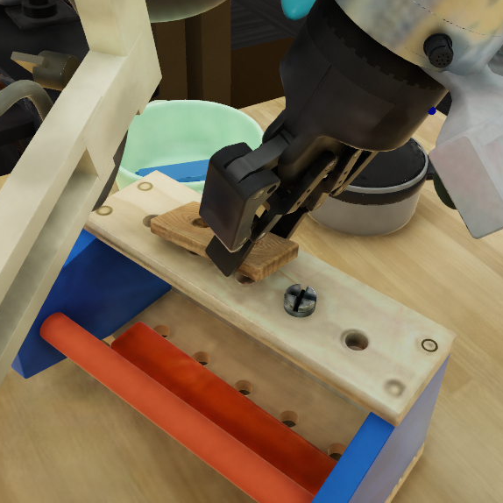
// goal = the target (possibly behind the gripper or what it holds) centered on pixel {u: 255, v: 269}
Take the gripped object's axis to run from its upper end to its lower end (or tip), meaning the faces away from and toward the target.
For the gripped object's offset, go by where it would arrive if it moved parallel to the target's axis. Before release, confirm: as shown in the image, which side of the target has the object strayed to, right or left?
Left

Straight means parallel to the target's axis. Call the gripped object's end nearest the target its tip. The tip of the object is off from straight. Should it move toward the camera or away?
away

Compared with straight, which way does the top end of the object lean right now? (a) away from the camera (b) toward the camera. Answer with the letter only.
a

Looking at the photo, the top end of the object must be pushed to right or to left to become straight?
left

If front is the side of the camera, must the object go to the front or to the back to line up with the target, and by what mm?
To the front, 11.7 mm.
